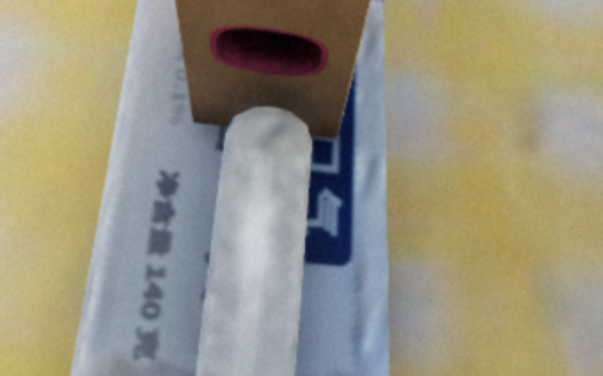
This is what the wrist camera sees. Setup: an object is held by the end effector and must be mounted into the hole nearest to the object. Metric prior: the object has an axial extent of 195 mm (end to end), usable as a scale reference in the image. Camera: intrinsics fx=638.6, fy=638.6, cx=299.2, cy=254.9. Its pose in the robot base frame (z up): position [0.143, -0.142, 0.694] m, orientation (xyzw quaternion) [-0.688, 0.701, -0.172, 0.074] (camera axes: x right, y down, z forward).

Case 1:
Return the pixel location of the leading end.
(273, 109)

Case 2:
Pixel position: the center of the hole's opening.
(269, 52)

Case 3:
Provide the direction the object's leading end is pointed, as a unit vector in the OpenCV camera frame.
[0.10, -0.96, 0.28]

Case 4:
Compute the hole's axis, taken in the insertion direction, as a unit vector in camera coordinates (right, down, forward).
[0.09, -0.93, 0.36]

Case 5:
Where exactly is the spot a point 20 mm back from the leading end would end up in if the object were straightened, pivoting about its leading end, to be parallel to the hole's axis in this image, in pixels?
(260, 219)

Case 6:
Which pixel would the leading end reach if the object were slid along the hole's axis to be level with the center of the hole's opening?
(274, 96)

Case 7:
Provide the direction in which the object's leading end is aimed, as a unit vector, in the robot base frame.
[0.99, -0.13, 0.09]

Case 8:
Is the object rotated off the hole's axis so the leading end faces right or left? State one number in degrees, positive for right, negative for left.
1

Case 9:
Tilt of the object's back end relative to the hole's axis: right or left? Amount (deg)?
1° left

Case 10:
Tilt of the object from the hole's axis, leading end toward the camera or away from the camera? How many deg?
5° toward

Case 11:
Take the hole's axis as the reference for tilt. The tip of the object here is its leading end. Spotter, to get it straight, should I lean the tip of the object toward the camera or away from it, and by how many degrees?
Away from the camera, 5°

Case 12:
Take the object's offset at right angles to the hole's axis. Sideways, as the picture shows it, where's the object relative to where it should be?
Too far right

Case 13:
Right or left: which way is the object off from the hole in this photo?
It's off to the right.

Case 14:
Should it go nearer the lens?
Yes

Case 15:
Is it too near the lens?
No

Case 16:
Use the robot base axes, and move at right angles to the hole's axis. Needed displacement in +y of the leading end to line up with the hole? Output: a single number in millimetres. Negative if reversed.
1.9

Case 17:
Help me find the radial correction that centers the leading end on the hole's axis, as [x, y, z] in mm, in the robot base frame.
[0.2, 1.9, 11.0]

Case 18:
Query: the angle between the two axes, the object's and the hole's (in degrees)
5
